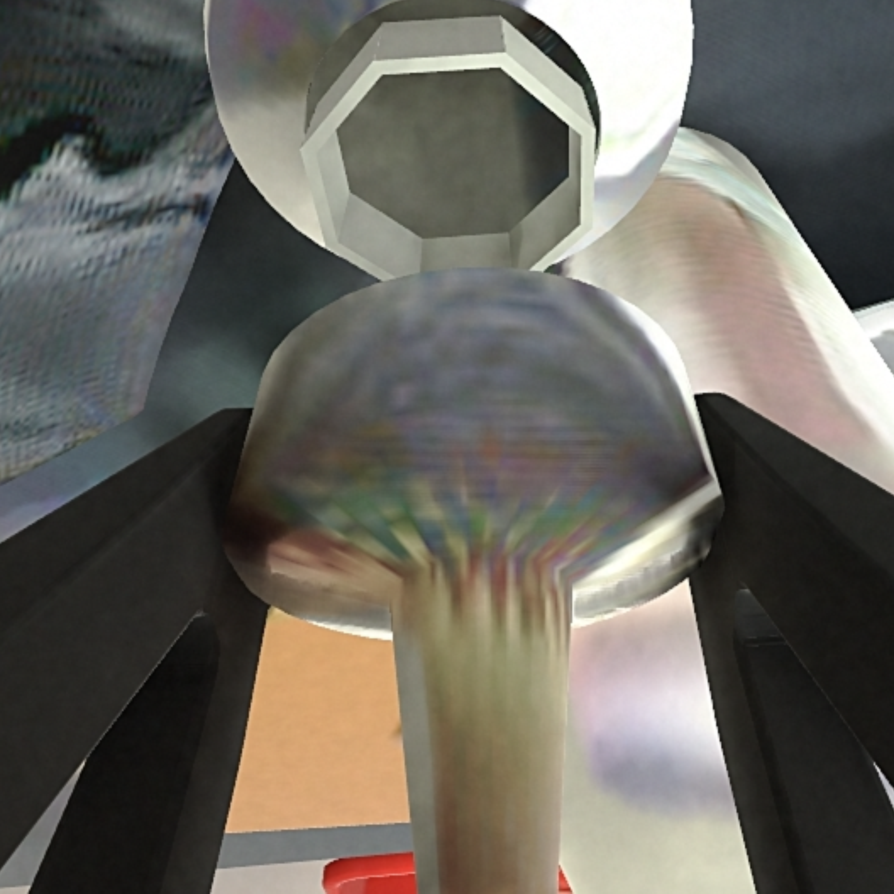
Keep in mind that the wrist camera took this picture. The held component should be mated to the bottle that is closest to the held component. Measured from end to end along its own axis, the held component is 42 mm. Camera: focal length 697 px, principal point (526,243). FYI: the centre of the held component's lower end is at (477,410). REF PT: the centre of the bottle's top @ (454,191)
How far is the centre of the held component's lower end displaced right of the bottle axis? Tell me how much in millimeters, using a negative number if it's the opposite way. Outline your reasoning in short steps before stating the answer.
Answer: Leading end at (477,410), bottle at (454,191)
Gap along the axis ≈ 20.9 mm
Pushed straight on, it lands at (475,265)
Its miss has a component of 21.3 px right
Scale that way ≈ 9.2 px/mm
Offset = 21.3 / 9.2 = 2.3 mm
=> +2.3
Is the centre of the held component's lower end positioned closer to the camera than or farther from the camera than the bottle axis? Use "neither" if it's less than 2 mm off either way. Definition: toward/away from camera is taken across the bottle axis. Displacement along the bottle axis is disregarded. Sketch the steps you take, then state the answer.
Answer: Leading end at (477,410), bottle at (454,191)
Gap along the axis ≈ 20.9 mm
Pushed straight on, it lands at (475,265)
Its miss has a component of 74.1 px farther from the camera
Scale that way ≈ 7.48 px/mm
Offset = 74.1 / 7.48 = 9.9 mm
=> farther
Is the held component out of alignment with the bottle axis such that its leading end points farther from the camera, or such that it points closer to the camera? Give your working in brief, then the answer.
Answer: Leading end at (477,410)
30 mm back along its center line: (487,851)
If it were straight, that would be at (485,840)
The difference has a component of 14.5 px farther from the camera
At about 5.2 px/mm, that's 14.5 / 5.2 = 2.8 mm
Its back end leans asin(2.8 / 30) = 5° that way, so its leading end points closer to the camera
=> closer
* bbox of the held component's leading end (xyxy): [261, 259, 684, 512]
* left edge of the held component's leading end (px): (263,415)
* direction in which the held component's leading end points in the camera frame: [-0.07, -0.67, 0.74]
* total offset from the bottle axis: 10.2 mm
